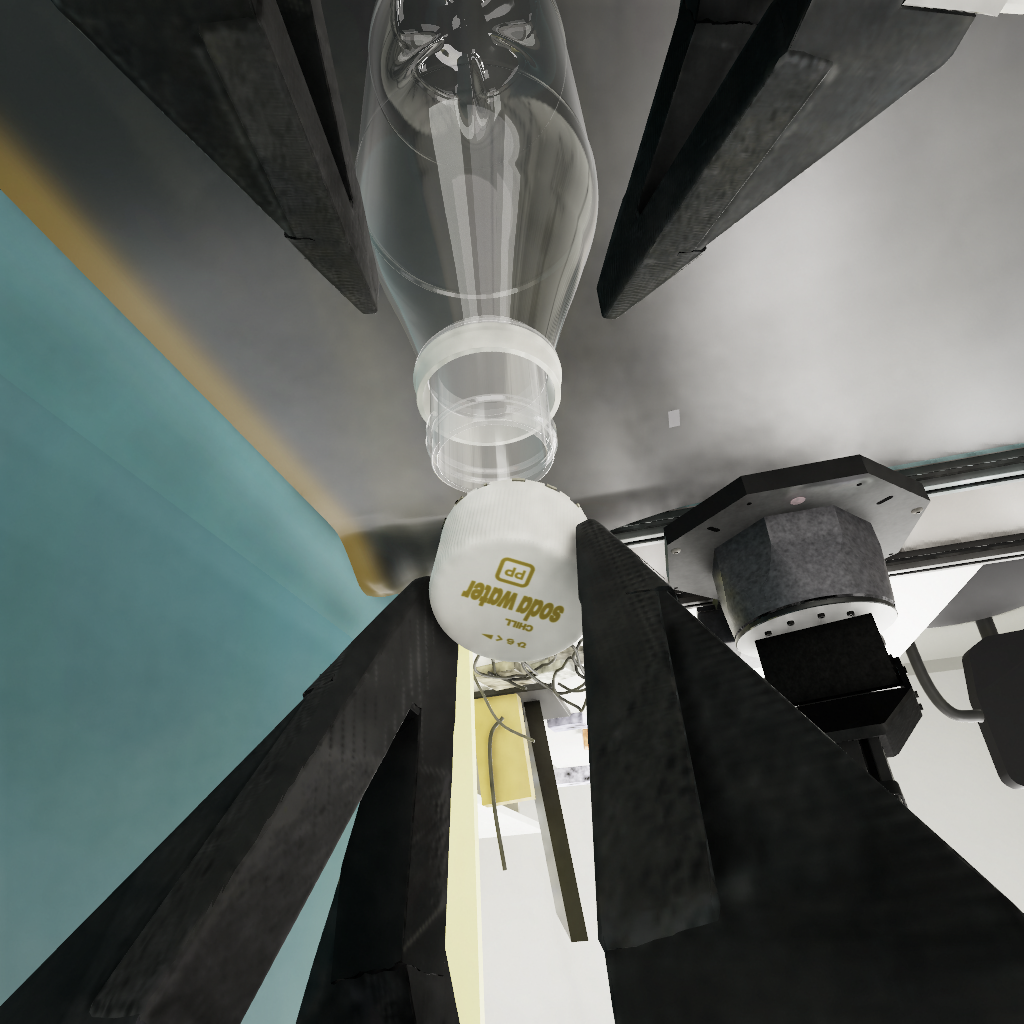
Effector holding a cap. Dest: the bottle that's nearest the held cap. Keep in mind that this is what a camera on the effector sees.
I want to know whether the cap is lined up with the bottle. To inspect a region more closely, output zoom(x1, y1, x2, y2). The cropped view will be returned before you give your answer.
zoom(370, 370, 690, 690)
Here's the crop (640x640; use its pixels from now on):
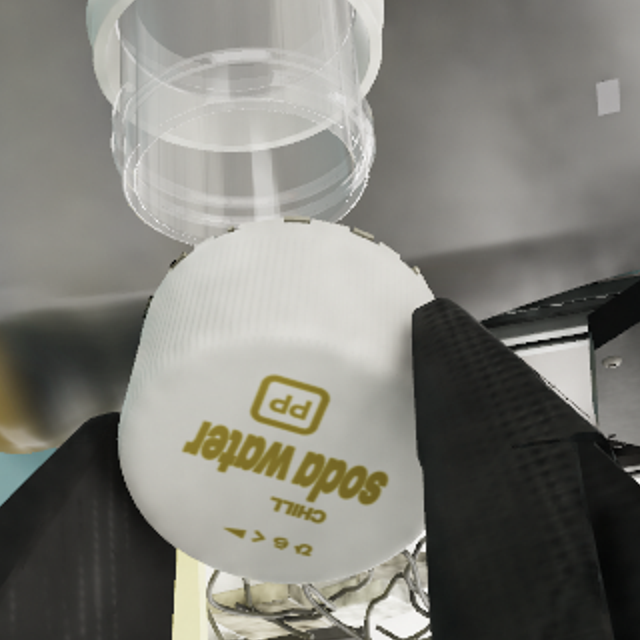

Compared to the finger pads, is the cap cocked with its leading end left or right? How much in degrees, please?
0.3 degrees left

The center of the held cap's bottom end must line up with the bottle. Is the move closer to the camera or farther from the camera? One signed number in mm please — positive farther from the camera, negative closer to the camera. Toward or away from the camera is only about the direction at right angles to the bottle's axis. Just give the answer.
-9.8

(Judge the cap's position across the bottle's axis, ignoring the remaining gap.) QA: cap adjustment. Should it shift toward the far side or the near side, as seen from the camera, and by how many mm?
Near side, 9.8 mm

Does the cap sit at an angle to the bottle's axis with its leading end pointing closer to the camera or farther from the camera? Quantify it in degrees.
25.0 degrees farther

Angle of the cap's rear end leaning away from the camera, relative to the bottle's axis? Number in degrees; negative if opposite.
-25.0

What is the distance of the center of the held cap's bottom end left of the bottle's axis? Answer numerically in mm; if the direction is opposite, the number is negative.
-3.7

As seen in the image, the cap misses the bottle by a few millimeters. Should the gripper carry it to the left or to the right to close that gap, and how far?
To the left, 3.7 mm

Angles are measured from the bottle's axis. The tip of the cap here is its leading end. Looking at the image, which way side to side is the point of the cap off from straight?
Right

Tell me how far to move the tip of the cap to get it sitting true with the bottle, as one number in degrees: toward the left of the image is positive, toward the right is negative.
6.5°
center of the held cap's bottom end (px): (295, 348)
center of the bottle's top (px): (245, 182)
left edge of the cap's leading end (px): (142, 349)
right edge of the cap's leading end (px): (451, 347)
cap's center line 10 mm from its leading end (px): (289, 411)
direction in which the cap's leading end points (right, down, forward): [0.07, -0.54, 0.84]
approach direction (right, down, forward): [-0.07, -0.84, 0.53]
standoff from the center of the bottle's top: 13.6 mm
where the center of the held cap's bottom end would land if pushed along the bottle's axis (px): (286, 235)
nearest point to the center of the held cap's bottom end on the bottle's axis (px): (253, 299)
